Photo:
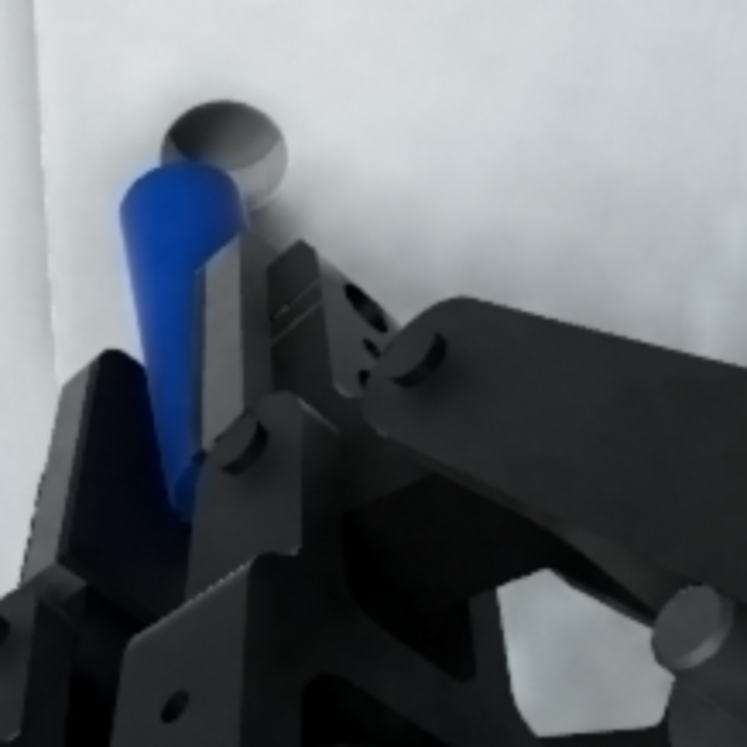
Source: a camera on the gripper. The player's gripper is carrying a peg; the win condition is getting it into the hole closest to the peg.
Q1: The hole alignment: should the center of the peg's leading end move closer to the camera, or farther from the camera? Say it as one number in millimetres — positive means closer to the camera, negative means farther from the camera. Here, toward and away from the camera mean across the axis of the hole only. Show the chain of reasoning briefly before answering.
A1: Leading end at x=180, y=210, hole at x=224, y=159
Gap along the axis ≈ 5.6 mm
Pushed straight in, it lands at x=182, y=190
Its miss has a component of 32.6 px farther from the camera
Scale that way ≈ 6.69 px/mm
Offset = 32.6 / 6.69 = 4.9 mm
Final answer: 4.9
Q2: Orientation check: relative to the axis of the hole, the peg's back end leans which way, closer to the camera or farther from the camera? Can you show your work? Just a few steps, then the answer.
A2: If it were straight, the peg would be seen about 28° from end-on
It's seen about 38° from end-on
Its back end leans 38 - 28 = 10° farther from the camera, so its leading end points closer to the camera
Final answer: Farther
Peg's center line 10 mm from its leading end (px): x=192, y=257
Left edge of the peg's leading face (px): x=118, y=213
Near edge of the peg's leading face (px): x=184, y=158
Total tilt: 14°
